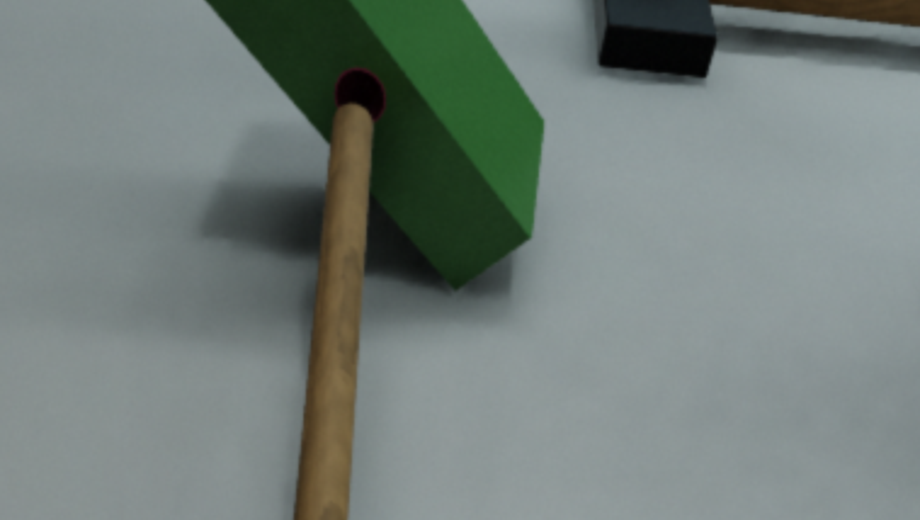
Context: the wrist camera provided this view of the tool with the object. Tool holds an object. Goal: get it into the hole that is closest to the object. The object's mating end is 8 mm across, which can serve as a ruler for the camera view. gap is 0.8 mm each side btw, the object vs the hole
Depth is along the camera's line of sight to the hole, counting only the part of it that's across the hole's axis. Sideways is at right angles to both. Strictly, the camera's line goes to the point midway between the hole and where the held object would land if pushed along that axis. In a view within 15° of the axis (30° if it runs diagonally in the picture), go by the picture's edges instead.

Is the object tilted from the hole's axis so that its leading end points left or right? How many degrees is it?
Left, 8 deg
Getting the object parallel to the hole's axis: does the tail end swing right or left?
Left
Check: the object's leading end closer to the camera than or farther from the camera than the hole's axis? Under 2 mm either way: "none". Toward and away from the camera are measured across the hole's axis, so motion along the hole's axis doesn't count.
Farther
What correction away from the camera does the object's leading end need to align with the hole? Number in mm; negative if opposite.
-2.9
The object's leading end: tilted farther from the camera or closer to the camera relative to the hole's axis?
Closer
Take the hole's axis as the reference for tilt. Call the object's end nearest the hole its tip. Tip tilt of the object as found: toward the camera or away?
As found, the tip is tilted 3° toward the camera.
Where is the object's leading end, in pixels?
(353, 120)
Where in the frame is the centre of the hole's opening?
(360, 97)
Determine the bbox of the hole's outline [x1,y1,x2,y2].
[336, 70, 383, 123]
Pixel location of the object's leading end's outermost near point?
(359, 101)
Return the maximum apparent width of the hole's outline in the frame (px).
54 px
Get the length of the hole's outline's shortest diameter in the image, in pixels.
46 px
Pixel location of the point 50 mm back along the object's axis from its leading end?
(339, 294)
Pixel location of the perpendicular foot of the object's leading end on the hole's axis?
(357, 105)
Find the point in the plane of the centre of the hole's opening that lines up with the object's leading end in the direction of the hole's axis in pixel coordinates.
(356, 112)
